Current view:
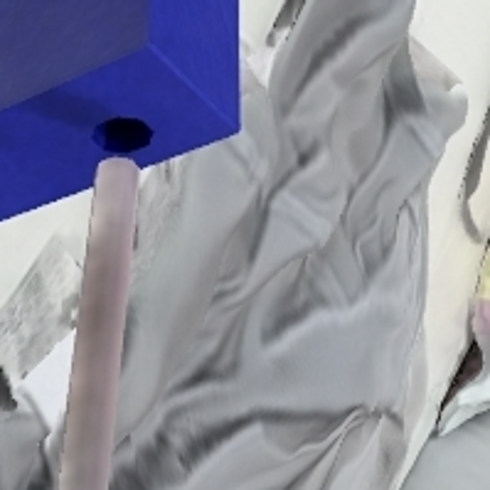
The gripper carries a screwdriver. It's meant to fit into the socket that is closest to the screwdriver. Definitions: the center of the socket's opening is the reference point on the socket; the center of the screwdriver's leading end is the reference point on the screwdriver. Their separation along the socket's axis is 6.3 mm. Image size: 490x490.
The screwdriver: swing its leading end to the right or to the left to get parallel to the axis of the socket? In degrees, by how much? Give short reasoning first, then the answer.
Leading end at [118, 170]
30 mm back along its center line: [84, 420]
If it were straight, that would be at [105, 433]
The difference has a component of 21.1 px to the left
At about 10.76 px/mm, that's 21.1 / 10.76 = 2.0 mm
Its tail end leans asin(2.0 / 30) = 4° that way, so its leading end points to the right
Final answer: 4° left
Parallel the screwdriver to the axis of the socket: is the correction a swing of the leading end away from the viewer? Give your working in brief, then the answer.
If it were straight, the screwdriver would be seen about 55° from end-on
It's seen about 51° from end-on
Its tail end leans 55 - 51 = 4° toward the viewer, so its leading end points away from the viewer
Final answer: no
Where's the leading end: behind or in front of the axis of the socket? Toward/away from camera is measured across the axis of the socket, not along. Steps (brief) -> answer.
Leading end at [118, 170], socket at [122, 135]
Gap along the axis ≈ 6.3 mm
Pushed straight in, it lands at [120, 122]
Its miss has a component of 12.5 px toward the viewer
Scale that way ≈ 5.5 px/mm
Offset = 12.5 / 5.5 = 2.3 mm
Final answer: in front
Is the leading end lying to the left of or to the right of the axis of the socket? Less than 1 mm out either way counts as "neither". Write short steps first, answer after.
Leading end at [118, 170], socket at [122, 135]
Gap along the axis ≈ 6.3 mm
Pushed straight in, it lands at [120, 122]
Its miss has a component of 2.7 px to the left
Scale that way ≈ 9.23 px/mm
Offset = 2.7 / 9.23 = 0.3 mm
Final answer: neither
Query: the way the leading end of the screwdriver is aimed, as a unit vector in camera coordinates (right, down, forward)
[0.16, -0.81, 0.56]
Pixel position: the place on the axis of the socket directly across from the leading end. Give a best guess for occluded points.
[120, 183]
